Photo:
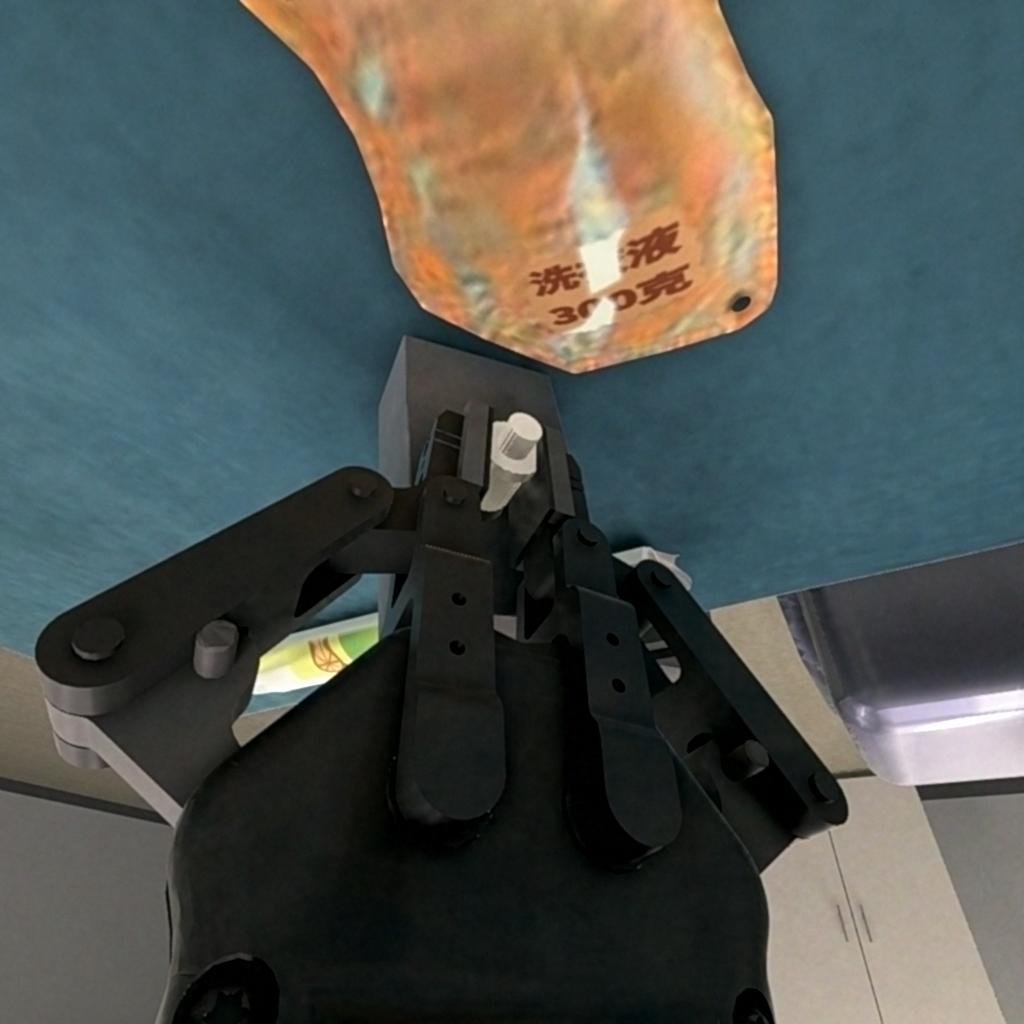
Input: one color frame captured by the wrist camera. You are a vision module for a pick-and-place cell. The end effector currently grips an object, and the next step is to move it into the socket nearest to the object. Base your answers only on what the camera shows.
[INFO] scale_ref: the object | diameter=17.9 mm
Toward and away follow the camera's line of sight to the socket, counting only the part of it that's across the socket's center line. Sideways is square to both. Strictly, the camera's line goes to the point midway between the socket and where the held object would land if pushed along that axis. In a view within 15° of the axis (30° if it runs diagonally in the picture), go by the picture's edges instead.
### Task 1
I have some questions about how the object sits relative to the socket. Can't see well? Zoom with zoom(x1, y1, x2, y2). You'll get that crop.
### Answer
zoom(400, 400, 560, 560)
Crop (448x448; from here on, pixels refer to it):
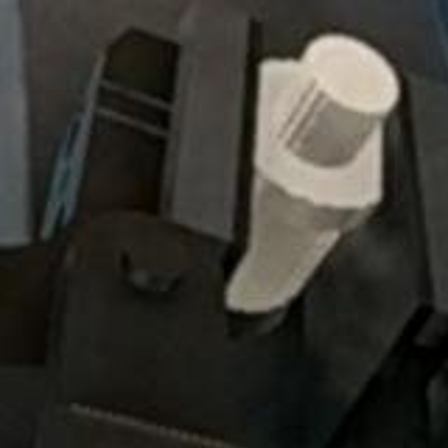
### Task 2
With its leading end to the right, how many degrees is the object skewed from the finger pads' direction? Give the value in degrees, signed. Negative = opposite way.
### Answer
-1.1
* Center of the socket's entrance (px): (207, 265)
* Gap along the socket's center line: 3.2 mm
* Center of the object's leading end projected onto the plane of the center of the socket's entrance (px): (221, 273)
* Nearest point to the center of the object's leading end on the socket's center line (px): (219, 246)
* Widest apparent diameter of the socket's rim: 182 px
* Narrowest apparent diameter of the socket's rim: 130 px
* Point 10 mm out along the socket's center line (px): (245, 206)
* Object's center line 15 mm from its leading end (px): (293, 163)
